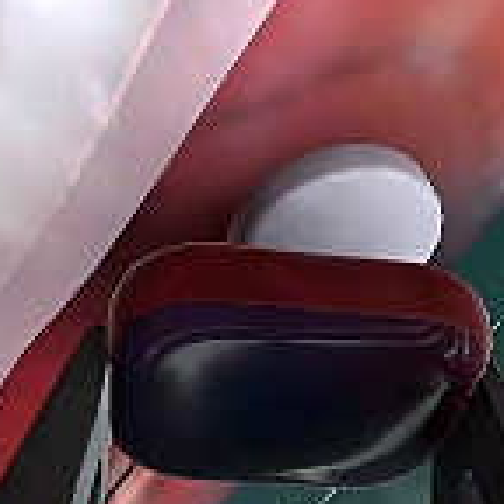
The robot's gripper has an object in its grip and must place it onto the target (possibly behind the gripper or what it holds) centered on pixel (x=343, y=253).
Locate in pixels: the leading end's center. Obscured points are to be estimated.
(287, 340)
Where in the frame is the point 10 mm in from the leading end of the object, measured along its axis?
(290, 407)
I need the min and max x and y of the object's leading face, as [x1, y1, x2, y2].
[127, 225, 484, 423]
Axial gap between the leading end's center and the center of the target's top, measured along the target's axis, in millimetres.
12 mm
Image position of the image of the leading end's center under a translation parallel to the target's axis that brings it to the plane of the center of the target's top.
(263, 273)
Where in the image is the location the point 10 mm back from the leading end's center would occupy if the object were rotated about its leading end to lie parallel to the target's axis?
(311, 405)
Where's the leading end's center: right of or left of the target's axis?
Left
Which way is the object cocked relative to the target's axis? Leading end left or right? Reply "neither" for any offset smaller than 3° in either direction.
Right
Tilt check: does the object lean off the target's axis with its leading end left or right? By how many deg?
14° right
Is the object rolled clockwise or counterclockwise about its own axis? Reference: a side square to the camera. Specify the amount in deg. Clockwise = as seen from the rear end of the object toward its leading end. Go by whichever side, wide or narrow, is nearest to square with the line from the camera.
10° clockwise
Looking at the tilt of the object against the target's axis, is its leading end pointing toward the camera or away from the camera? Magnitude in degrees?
5° away
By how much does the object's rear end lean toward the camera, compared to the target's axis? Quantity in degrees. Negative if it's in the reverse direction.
+5
